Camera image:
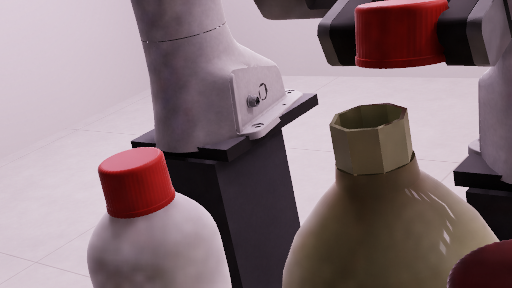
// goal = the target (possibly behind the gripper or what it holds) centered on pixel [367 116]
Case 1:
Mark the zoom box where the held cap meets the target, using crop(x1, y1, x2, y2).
crop(252, 0, 512, 260)
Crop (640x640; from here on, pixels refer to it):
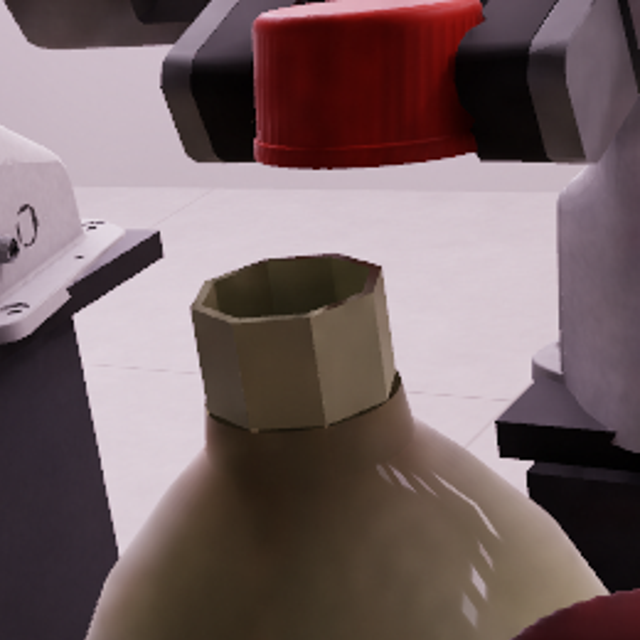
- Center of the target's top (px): (284, 286)
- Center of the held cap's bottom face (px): (373, 150)
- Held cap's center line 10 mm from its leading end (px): (369, 74)
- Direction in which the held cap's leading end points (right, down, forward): [0.10, 0.97, 0.23]
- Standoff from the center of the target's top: 0.0134 m
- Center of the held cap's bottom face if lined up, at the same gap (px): (269, 188)
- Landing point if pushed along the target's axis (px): (386, 246)

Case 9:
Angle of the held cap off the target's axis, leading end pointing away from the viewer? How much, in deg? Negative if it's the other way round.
-7

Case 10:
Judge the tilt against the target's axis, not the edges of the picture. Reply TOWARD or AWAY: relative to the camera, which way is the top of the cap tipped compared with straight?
AWAY

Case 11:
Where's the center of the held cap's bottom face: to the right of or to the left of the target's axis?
Right

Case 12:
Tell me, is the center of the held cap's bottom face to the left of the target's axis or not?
No

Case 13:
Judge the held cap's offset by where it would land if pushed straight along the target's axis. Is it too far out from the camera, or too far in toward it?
Too far out from the camera, 10.1 mm.

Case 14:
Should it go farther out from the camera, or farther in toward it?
Farther in toward the camera, 10.1 mm.
